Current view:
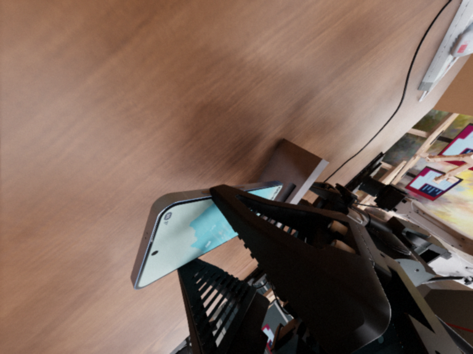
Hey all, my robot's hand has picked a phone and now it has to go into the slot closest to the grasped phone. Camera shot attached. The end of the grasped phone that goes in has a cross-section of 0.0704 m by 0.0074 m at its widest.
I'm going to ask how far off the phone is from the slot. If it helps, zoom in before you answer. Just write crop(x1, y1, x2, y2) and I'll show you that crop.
crop(70, 60, 360, 350)
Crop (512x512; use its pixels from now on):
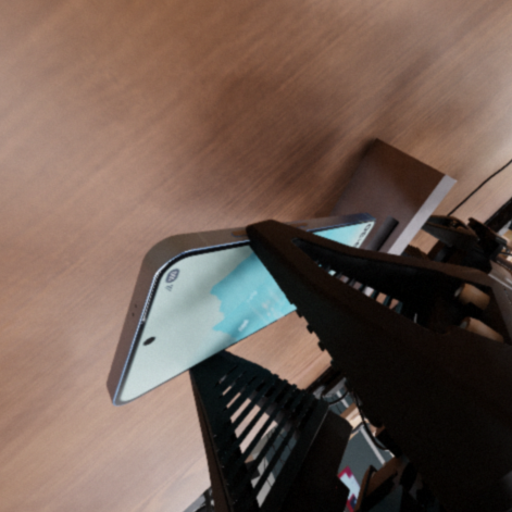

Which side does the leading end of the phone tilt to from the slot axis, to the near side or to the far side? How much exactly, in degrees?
far side, 7 degrees

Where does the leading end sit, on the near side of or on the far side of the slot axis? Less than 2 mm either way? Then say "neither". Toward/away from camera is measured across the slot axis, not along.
neither

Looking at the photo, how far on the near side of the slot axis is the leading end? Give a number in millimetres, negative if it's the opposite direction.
1.0

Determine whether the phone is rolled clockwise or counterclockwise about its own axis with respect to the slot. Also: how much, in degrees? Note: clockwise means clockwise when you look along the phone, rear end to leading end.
0 degrees

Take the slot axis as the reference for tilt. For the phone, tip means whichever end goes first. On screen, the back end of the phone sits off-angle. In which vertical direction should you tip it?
Up

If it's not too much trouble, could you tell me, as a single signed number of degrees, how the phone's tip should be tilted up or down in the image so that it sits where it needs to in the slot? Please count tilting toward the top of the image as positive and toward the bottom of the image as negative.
-8°

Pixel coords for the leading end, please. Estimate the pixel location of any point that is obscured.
(349, 254)

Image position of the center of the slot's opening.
(367, 255)

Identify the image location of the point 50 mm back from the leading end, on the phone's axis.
(310, 268)

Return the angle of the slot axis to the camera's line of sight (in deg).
31 degrees

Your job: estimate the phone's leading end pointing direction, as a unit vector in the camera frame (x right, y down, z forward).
[0.61, -0.02, 0.79]

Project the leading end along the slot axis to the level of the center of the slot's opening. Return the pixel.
(368, 253)

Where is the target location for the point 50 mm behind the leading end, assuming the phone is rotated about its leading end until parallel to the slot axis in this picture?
(301, 256)
